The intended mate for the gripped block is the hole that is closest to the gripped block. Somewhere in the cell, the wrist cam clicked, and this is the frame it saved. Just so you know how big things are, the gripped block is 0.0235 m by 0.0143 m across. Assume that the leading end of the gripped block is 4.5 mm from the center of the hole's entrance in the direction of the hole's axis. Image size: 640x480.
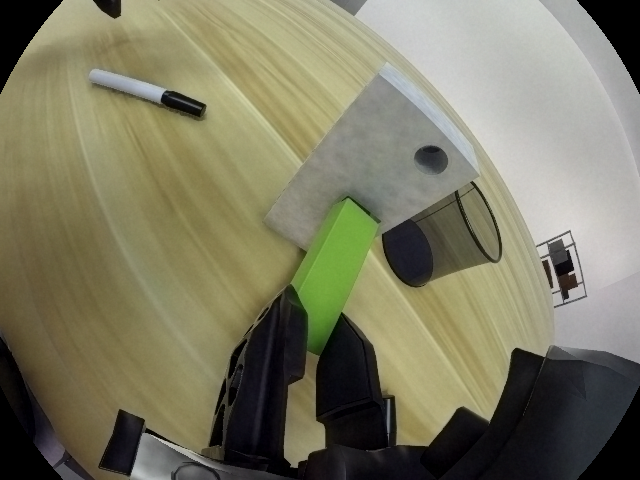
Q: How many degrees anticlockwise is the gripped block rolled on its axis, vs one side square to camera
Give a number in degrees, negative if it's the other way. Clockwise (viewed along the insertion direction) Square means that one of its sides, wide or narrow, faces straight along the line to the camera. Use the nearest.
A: -27
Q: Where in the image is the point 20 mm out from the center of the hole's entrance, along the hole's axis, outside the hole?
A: [347, 241]
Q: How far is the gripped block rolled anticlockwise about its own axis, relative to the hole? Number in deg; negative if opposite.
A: -6
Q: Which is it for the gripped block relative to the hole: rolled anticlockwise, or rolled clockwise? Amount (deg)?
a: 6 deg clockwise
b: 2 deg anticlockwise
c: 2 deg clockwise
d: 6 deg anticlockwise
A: a
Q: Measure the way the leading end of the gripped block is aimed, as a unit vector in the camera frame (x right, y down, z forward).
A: [0.43, -0.81, 0.40]
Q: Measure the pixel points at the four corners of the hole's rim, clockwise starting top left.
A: [332, 208], [348, 195], [381, 221], [364, 231]
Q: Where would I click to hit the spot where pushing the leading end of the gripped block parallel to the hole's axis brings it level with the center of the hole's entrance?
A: [358, 209]
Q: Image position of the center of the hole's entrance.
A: [357, 214]
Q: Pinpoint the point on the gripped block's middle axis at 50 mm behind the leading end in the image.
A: [315, 298]
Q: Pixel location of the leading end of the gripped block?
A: [356, 214]
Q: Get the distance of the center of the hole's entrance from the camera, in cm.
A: 13.7 cm
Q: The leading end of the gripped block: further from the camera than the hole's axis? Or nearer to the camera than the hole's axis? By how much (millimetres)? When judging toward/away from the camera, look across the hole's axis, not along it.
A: Nearer, 4.7 mm
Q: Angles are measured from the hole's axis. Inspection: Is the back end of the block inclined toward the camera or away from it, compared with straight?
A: The back end is inclined 10° away from the camera.
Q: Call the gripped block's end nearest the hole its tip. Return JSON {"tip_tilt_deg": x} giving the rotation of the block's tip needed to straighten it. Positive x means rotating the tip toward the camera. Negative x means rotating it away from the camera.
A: {"tip_tilt_deg": -10}
